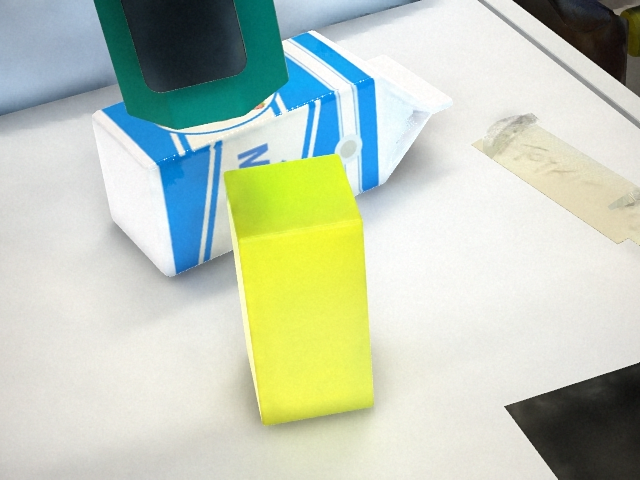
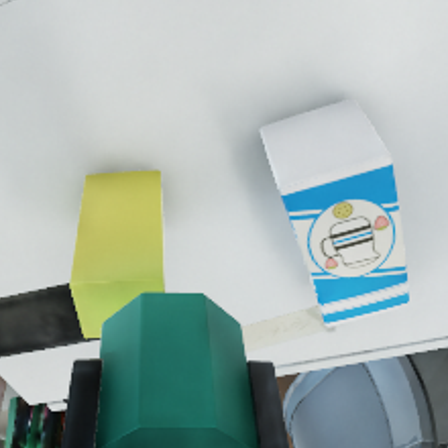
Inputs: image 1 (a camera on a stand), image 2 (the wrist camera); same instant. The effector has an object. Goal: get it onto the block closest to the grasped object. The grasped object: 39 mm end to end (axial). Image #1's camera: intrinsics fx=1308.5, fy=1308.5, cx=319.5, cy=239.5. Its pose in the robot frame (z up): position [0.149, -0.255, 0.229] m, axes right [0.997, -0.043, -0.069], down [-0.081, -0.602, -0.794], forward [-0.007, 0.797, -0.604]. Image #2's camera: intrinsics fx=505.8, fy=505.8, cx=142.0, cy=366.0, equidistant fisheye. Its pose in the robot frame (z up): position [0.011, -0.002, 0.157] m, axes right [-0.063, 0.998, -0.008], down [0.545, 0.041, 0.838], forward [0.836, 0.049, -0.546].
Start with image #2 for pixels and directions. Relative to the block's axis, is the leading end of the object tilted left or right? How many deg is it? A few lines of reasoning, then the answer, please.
Leading end at [171, 341]
30 mm back along its center line: [174, 435]
If it were straight, that would be at [174, 440]
The difference has a component of 0.7 px left
At about 4.11 px/mm, that's 0.7 / 4.11 = 0.2 mm
Its tail end leans asin(0.2 / 30) = 0° that way
Answer: 0 degrees
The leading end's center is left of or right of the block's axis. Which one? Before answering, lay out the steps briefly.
Leading end at [171, 341], block at [120, 311]
Gap along the axis ≈ 23.8 mm
Pushed straight on, it lands at [169, 278]
Its miss has a component of 48.6 px right
Scale that way ≈ 3.16 px/mm
Offset = 48.6 / 3.16 = 15.4 mm
Answer: right
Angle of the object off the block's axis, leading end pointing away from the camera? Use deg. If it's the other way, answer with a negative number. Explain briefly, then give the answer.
If it were straight, the object would be seen about 54° from end-on
It's seen about 49° from end-on
Its tail end leans 54 - 49 = 5° toward the camera, so its leading end points away from the camera
Answer: 5
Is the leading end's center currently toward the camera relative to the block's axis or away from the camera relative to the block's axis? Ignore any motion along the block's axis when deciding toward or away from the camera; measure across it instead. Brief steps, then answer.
Image #2: leading end at [171, 341], block at [120, 311]
Image #1: leading end at [207, 82], block at [290, 194]
Let g be the gap along the axis, d the offset away from image #2's camera, and s the offset to the right in image #2
s ≈ 15.4 mm
In image #2 it looks 7.5 mm out along the axis: 0.77 g + 0.63 d - 0.04 s = 7.5
In image #1 it looks -16.8 mm across the axis (right is positive): 1.0 d - 0.03 s = -16.8
Solving: g = 23.9 mm, d = -16.3 mm
Answer: toward
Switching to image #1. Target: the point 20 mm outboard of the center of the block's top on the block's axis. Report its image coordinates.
[283, 122]
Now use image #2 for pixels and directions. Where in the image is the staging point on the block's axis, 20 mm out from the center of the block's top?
[118, 362]
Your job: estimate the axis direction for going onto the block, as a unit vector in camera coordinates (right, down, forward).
[0.01, -0.84, 0.55]
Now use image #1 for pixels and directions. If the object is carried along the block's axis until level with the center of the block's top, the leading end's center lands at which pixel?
[218, 166]
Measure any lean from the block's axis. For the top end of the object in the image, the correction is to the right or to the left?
right
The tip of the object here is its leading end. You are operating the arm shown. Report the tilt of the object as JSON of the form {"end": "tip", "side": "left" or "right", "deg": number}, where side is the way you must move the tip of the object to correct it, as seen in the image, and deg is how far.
{"end": "tip", "side": "left", "deg": 5}
